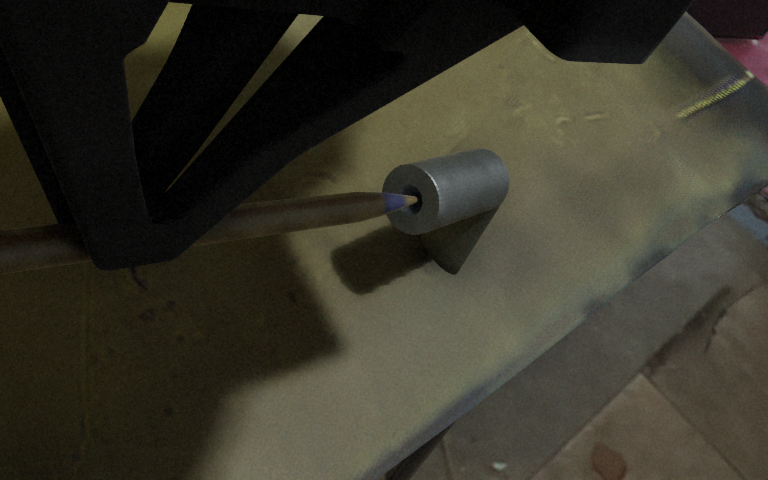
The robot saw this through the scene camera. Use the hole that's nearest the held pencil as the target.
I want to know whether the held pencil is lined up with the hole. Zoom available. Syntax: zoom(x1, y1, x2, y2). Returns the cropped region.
zoom(310, 110, 480, 280)
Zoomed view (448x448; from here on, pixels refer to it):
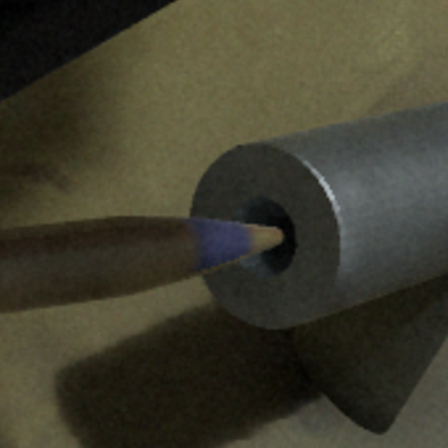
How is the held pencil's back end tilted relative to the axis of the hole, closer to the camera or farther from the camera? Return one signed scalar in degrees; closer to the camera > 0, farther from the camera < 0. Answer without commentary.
-7.9
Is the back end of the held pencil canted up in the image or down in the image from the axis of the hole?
up
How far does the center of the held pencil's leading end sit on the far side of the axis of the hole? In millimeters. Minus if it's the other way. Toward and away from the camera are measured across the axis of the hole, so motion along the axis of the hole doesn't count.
-4.9
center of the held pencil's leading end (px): (277, 236)
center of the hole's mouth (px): (262, 237)
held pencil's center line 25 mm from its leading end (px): (69, 262)
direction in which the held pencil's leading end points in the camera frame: [0.74, -0.13, 0.66]
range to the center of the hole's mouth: 18.0 cm
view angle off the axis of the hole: 37.6 degrees
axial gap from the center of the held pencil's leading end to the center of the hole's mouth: 4.2 mm
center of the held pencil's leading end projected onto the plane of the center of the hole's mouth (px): (302, 229)
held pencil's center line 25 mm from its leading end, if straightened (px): (103, 285)
